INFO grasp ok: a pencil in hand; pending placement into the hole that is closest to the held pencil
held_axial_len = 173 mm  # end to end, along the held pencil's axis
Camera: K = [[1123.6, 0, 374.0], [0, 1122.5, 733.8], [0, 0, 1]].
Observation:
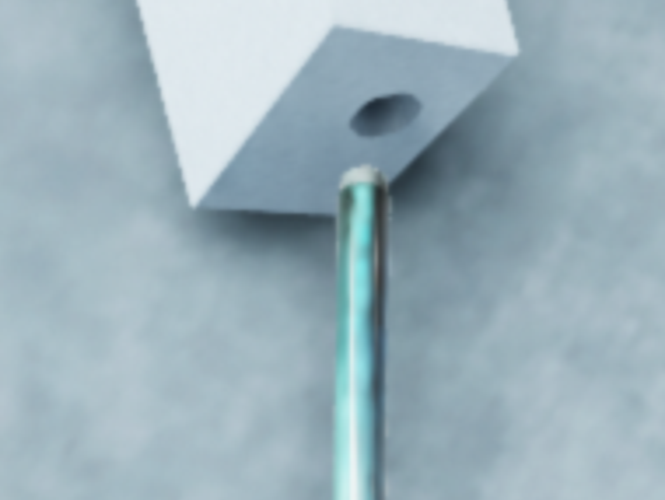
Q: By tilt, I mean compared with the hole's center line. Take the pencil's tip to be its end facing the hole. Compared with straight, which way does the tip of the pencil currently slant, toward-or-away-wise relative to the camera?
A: Away from the camera

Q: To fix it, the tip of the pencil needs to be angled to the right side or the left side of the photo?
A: It needs to be angled to the left side.

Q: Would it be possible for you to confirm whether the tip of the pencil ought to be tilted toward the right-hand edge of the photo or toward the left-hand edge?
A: It ought to be tilted toward the left-hand edge.

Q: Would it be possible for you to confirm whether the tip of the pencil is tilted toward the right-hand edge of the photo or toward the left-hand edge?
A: It is tilted toward the right-hand edge.

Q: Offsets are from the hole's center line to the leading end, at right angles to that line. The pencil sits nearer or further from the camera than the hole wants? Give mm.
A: Nearer, 2.8 mm.

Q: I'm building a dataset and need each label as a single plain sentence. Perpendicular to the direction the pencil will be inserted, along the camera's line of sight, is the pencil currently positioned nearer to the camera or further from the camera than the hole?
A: It is positioned nearer to the camera.

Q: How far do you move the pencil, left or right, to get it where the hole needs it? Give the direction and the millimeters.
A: 5.0 mm right

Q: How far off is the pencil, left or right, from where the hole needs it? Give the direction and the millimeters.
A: 5.0 mm left

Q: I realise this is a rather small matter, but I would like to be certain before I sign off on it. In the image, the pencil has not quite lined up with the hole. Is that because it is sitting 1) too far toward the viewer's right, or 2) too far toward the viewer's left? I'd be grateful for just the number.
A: 2
